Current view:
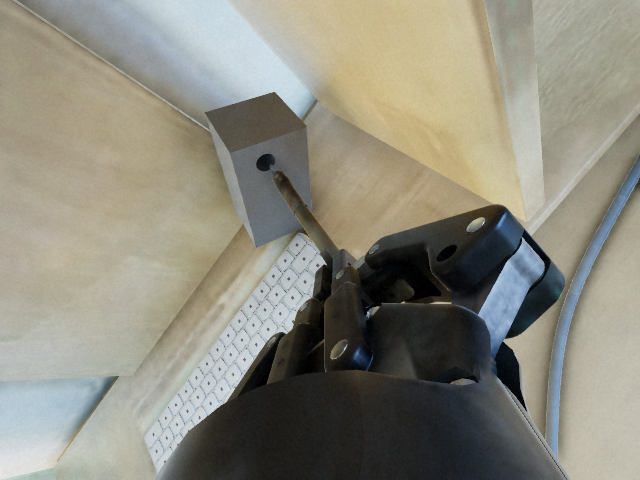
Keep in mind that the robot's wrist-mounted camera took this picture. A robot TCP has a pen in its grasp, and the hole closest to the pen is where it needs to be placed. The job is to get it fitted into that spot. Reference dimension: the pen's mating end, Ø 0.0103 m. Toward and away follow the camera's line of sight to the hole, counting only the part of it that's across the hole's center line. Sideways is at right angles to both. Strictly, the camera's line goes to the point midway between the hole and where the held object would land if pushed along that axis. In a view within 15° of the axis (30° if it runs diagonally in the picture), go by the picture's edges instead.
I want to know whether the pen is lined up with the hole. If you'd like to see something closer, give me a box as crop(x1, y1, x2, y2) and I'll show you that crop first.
crop(220, 130, 320, 230)
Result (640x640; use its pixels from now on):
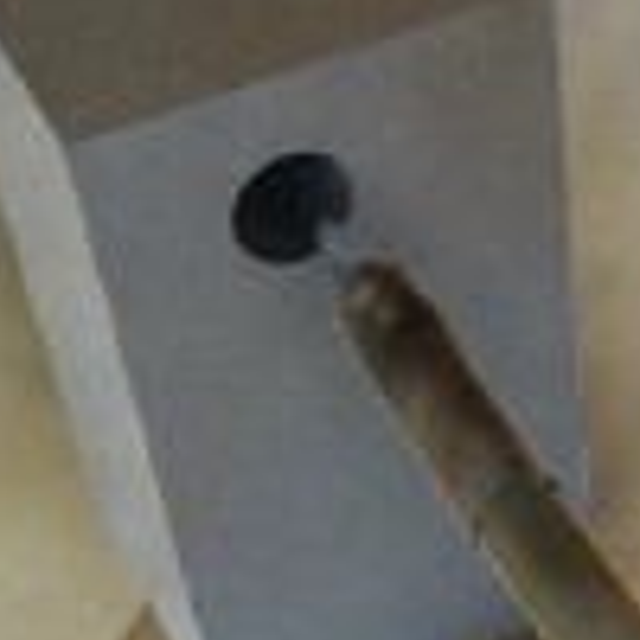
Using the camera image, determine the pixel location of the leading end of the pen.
(325, 229)
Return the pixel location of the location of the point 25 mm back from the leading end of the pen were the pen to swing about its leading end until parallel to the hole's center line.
(422, 363)
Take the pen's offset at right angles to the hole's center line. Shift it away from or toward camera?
Away
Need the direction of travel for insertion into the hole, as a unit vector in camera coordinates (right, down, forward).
[-0.48, -0.68, 0.55]
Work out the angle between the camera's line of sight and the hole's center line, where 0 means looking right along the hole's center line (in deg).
41
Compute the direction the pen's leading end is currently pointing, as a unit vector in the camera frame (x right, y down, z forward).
[-0.47, -0.68, 0.56]
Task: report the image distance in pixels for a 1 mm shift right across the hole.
8.7
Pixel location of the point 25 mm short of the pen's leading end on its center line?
(419, 364)
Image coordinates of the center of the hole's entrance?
(293, 209)
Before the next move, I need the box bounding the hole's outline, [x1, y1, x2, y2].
[231, 151, 355, 265]
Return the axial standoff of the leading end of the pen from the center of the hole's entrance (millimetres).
10.3
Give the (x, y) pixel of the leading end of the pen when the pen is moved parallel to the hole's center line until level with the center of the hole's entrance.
(289, 178)
